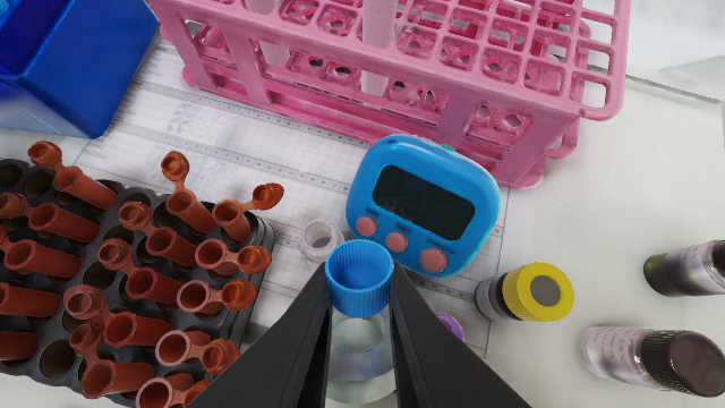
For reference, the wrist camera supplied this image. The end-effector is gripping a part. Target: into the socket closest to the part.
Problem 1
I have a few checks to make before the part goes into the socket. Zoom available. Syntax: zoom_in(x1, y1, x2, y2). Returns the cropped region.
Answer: zoom_in(220, 158, 470, 408)
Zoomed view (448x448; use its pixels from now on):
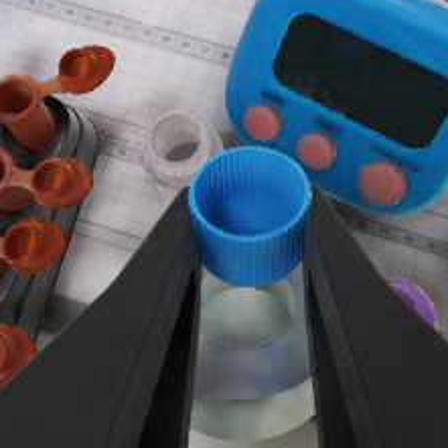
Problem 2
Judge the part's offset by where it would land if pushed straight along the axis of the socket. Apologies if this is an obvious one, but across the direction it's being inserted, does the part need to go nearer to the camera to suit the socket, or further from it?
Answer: further
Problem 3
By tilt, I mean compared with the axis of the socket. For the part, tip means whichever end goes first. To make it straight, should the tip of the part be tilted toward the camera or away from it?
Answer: The tip should be tilted 12° toward the camera.
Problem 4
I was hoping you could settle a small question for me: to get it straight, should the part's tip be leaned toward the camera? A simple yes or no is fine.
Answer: Yes
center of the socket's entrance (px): (243, 302)
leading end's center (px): (251, 238)
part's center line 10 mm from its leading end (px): (250, 205)
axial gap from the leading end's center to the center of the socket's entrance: 29.3 mm
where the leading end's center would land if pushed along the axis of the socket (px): (252, 343)
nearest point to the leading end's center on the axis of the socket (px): (240, 201)
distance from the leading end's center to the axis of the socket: 11.1 mm
